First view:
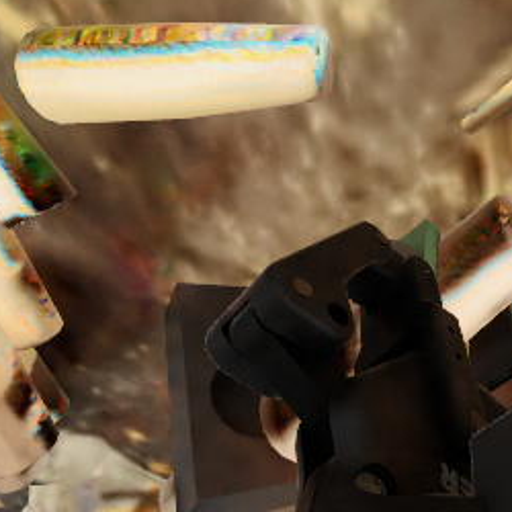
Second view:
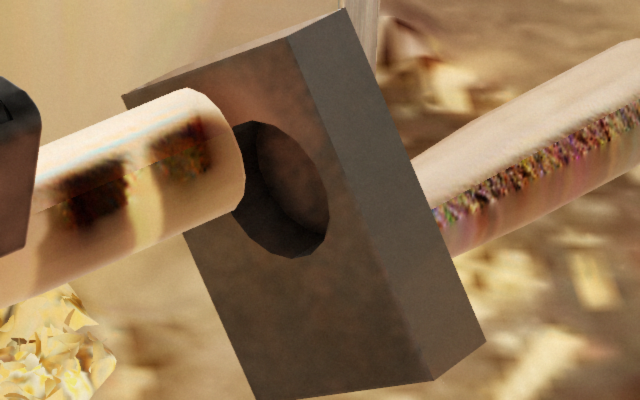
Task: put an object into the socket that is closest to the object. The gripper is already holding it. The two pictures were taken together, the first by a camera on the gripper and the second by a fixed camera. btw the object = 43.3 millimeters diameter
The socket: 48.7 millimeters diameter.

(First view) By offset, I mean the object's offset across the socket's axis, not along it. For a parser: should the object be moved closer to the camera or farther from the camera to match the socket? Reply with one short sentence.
It should be moved farther from the camera.
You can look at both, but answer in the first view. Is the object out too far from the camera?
No
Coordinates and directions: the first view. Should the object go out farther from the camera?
Yes
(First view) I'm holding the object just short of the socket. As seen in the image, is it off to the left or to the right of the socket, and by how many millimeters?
To the right, 23.6 mm
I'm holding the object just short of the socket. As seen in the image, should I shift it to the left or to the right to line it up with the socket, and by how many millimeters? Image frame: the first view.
To the left, 23.6 mm
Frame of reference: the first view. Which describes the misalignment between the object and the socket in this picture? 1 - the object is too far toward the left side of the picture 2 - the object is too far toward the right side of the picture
2
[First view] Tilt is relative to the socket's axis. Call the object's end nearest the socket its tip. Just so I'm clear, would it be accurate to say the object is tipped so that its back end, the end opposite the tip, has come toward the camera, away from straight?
No
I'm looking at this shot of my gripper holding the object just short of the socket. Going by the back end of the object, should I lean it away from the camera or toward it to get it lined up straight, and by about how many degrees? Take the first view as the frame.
Toward the camera, 7°
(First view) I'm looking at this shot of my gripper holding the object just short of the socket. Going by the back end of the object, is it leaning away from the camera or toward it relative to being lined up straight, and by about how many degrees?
Away from the camera, 7°
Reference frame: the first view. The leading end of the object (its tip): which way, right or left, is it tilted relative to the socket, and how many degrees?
Left, 11°
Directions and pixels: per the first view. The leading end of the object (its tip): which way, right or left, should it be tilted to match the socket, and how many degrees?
Right, 11°
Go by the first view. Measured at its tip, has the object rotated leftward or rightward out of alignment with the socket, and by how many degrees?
Leftward, 11°
